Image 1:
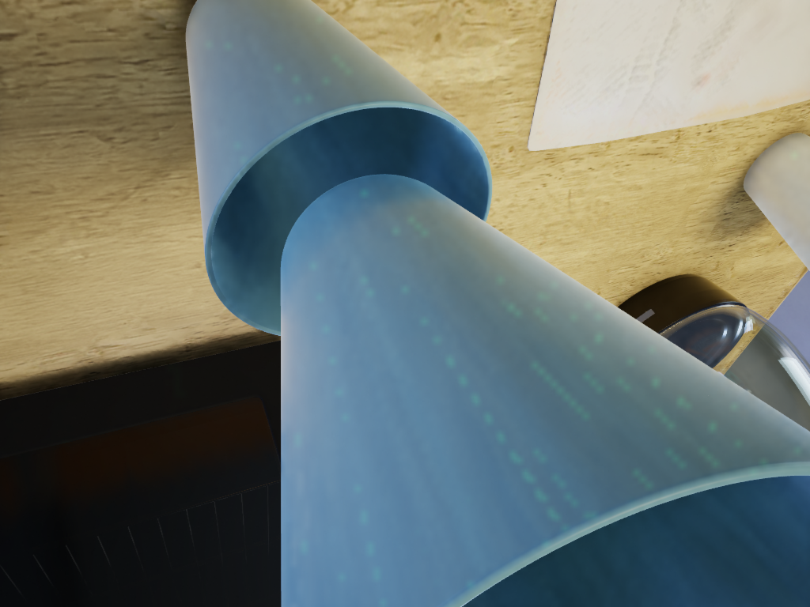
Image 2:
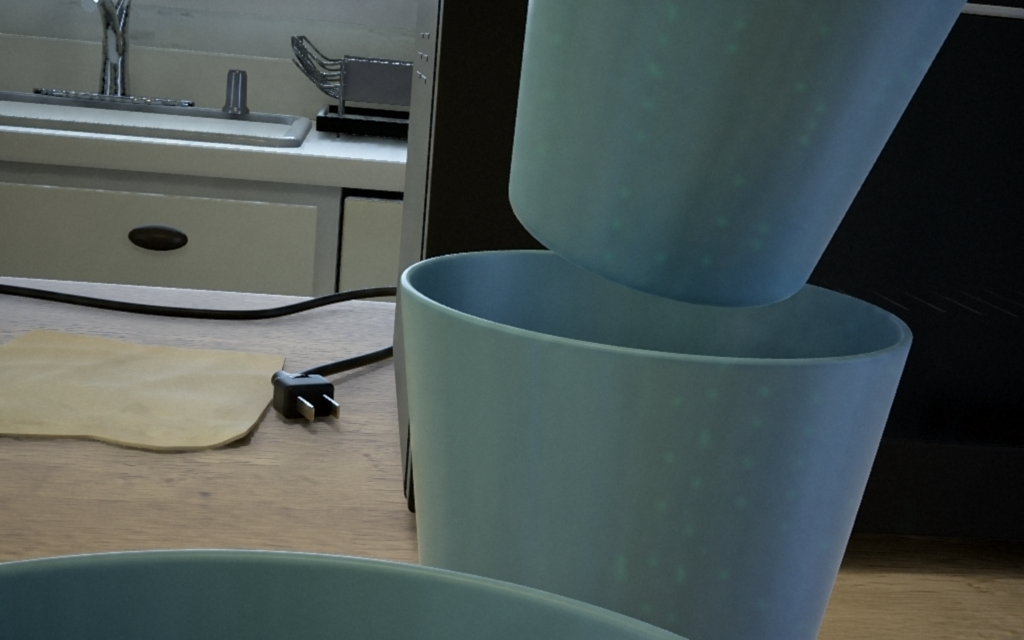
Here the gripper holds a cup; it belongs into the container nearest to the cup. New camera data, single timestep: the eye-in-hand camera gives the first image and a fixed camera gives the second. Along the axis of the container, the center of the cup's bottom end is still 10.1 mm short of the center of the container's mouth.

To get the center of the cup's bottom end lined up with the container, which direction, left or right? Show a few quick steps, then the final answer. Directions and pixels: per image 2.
Leading end at [654, 238], container at [652, 296]
Gap along the axis ≈ 10.1 mm
Pushed straight in, it lands at [647, 295]
Its miss has a component of 4.4 px left
Scale that way ≈ 5.77 px/mm
Offset = 4.4 / 5.77 = 0.8 mm
Answer: Right
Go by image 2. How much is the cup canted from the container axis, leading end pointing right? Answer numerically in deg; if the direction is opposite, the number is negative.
-10
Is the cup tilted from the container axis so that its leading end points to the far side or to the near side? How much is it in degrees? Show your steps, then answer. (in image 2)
If it were straight, the cup would be seen about 82° from end-on
It's seen about 69° from end-on
Its back end leans 82 - 69 = 13° to the near side, so its leading end points to the far side
Answer: Far side, 13°
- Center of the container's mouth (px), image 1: [358, 237]
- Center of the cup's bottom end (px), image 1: [373, 260]
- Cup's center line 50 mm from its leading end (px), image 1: [430, 364]
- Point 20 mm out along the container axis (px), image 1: [383, 284]
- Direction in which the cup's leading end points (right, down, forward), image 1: [-0.29, -0.52, 0.80]
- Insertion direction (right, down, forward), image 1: [-0.38, -0.70, 0.60]
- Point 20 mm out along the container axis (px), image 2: [665, 181]
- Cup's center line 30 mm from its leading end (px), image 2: [707, 73]
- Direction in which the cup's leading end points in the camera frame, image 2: [-0.24, 0.87, 0.44]
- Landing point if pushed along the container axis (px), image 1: [361, 237]
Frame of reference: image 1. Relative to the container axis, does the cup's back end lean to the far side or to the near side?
Near side
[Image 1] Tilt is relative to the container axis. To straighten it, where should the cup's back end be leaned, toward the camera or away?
It should be leaned away from the camera.
